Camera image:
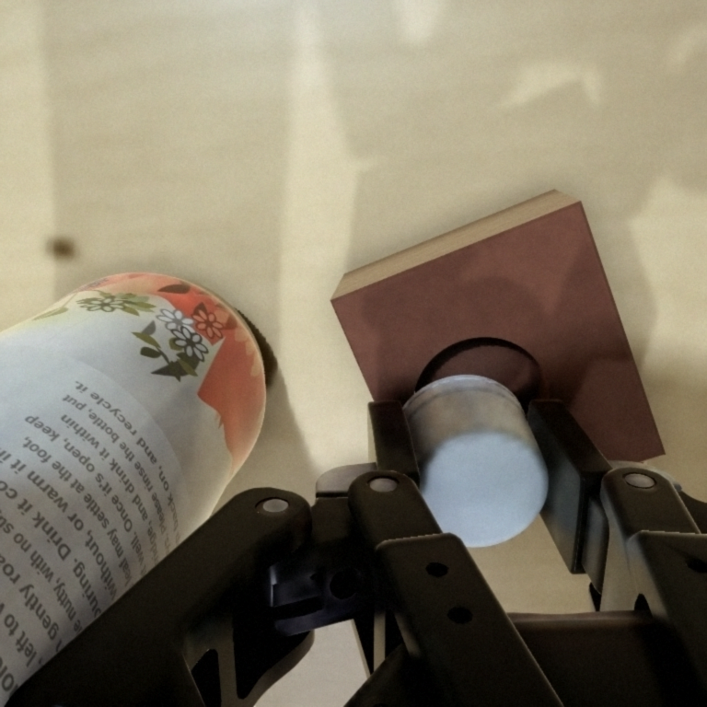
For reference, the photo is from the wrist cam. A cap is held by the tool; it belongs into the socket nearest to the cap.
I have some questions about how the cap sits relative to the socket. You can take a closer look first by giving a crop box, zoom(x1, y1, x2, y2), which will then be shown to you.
zoom(310, 270, 610, 570)
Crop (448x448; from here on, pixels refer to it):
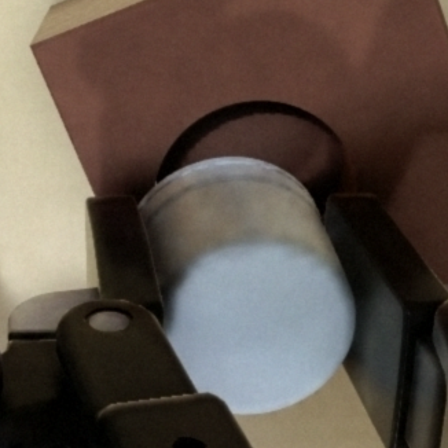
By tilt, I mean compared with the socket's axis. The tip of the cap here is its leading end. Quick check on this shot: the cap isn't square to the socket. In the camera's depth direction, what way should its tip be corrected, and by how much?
Away from the camera, 7°
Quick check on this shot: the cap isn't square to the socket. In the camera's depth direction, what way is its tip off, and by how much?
Toward the camera, 7°
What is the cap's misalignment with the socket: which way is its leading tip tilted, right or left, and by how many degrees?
Left, 5 degrees
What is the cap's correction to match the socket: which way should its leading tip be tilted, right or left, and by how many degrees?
Right, 5 degrees
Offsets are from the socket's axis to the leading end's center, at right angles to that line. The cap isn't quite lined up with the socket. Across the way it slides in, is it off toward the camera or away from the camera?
away
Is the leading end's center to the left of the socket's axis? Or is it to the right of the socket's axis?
left
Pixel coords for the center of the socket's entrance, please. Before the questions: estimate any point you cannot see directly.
(254, 195)
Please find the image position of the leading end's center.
(221, 244)
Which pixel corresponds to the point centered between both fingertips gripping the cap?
(225, 252)
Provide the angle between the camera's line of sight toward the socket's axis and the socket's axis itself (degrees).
21°
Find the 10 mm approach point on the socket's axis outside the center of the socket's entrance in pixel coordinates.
(259, 218)
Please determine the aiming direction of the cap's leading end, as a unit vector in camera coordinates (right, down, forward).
[-0.03, -0.39, 0.92]
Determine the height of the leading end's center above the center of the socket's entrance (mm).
6.9 mm
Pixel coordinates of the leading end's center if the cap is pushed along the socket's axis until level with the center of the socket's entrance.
(219, 228)
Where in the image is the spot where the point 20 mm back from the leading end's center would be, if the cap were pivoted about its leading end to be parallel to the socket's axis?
(228, 300)
